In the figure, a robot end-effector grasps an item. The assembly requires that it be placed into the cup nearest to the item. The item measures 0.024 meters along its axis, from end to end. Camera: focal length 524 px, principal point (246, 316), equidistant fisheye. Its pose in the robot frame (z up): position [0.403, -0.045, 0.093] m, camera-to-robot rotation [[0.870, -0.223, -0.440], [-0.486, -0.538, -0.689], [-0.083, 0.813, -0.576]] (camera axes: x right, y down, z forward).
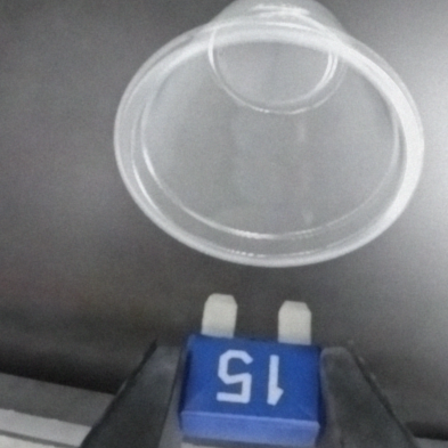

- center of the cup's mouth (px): (267, 166)
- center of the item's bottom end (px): (259, 298)
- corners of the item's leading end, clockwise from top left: (210, 291), (308, 300), (306, 306), (210, 296)
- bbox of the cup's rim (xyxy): [134, 43, 402, 256]
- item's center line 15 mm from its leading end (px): (252, 378)
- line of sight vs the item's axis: 53°
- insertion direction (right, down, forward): [0.08, -0.81, 0.58]
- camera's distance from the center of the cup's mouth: 7.3 cm
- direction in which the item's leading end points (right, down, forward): [0.08, -0.81, 0.58]
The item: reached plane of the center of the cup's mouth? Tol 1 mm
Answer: no
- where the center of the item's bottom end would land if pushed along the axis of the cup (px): (261, 274)
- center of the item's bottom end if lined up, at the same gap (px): (265, 190)
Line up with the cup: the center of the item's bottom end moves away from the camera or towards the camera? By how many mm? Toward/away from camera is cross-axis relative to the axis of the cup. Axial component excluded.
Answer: 23.3 mm towards
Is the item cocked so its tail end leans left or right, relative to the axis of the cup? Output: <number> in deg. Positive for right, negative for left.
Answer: 0
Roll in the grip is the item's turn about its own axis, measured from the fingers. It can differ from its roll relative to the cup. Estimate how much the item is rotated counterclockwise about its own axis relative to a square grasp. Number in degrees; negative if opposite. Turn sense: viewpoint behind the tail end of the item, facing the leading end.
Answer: -3
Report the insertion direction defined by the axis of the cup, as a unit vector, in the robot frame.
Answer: [0.00, 0.00, -1.00]
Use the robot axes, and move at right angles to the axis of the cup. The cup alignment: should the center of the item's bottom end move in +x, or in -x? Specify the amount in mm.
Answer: 11.7 mm +x
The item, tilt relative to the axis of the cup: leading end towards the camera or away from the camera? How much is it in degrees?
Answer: 0°
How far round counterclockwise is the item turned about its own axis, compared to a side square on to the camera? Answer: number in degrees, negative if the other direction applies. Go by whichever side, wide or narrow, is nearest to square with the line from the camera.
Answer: -2
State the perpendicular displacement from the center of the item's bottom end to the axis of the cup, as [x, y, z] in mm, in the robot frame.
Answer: [11.7, 20.2, 0.0]
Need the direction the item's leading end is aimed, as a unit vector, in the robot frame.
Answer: [-0.01, 0.00, -1.00]
